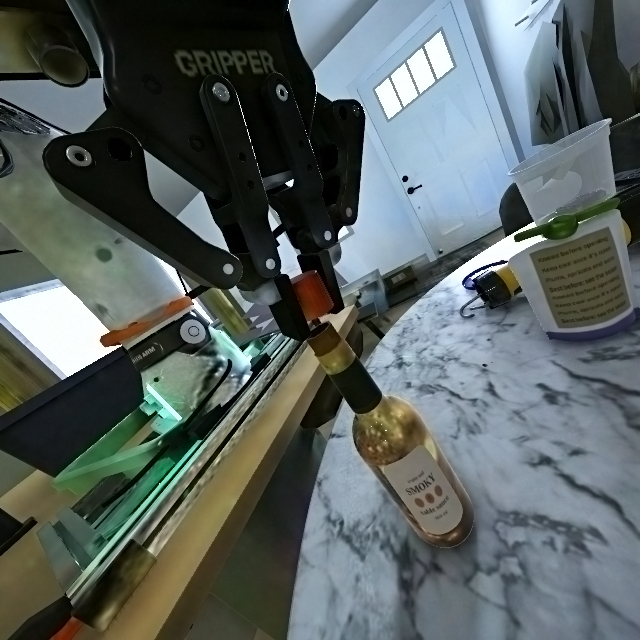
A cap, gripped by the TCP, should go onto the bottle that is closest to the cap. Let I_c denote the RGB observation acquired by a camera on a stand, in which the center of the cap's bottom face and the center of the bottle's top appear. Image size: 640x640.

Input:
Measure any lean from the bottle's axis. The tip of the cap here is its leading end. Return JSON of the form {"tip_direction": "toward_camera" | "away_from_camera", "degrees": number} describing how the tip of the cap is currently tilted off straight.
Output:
{"tip_direction": "away_from_camera", "degrees": 5}

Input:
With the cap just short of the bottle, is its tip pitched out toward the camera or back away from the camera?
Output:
Back away from the camera

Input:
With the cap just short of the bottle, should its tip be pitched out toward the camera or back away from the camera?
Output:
Out toward the camera

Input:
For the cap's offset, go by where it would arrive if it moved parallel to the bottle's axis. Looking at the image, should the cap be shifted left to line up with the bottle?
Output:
Yes

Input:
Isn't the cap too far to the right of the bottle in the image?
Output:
Yes

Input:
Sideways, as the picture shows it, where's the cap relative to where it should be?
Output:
Too far right

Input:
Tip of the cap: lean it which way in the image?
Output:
Right

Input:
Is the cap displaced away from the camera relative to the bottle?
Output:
No

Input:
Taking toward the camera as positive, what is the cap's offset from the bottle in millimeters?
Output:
4.0 mm

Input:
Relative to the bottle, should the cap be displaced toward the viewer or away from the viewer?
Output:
Away from the viewer
